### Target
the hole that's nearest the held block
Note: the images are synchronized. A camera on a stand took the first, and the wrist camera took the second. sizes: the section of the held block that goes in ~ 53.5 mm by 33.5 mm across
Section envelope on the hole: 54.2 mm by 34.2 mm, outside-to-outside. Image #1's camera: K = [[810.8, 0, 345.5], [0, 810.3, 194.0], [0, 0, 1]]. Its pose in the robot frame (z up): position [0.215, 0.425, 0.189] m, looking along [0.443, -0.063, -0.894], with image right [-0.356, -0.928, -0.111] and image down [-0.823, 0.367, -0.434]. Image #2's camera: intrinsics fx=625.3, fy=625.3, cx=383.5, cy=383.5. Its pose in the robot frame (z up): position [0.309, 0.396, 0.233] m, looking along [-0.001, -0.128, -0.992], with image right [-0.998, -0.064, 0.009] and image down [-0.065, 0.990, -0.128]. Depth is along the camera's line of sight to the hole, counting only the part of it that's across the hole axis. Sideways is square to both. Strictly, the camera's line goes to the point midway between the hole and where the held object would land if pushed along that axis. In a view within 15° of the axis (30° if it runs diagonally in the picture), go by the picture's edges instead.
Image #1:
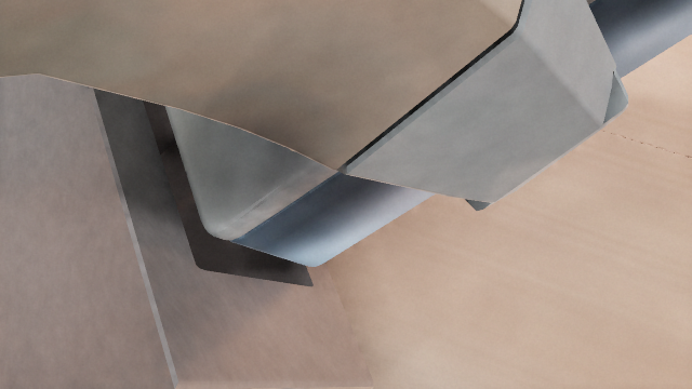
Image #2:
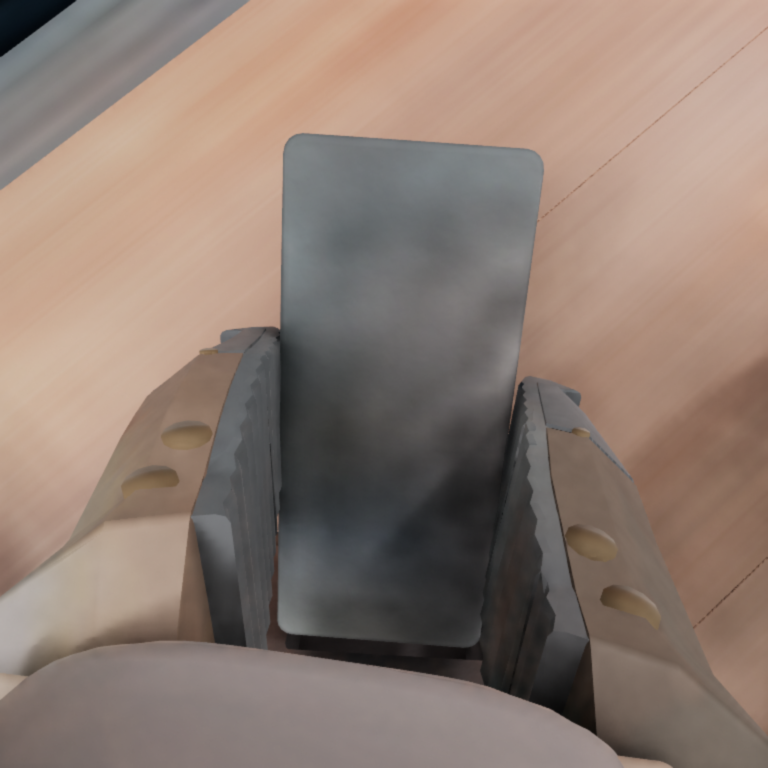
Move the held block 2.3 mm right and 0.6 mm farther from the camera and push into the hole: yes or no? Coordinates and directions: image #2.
No. Swing the held block's back end 5° closer to the camera, pivoting on its leading end. Then make that move, and guide it straight in.
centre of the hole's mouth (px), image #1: [219, 164]
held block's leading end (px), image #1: [222, 149]
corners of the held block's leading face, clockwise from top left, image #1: [135, 24], [236, 82], [306, 270], [202, 239]
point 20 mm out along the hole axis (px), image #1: [289, 108]
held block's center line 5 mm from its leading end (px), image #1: [240, 135]
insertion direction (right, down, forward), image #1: [-0.74, 0.54, 0.40]
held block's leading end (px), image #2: [380, 602]
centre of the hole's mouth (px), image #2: [387, 608]
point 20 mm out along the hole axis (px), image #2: [392, 551]
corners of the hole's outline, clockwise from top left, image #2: [301, 563], [474, 573], [489, 661], [283, 648]
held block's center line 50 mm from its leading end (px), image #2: [392, 442]
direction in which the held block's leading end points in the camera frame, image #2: [-0.07, 0.95, 0.31]
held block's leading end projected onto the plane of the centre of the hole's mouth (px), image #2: [379, 608]
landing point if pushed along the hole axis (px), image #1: [214, 155]

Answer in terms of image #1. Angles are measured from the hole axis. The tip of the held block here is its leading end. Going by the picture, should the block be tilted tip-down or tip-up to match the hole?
tip-down

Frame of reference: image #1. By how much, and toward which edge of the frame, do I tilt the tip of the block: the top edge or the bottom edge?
3° toward the bottom edge
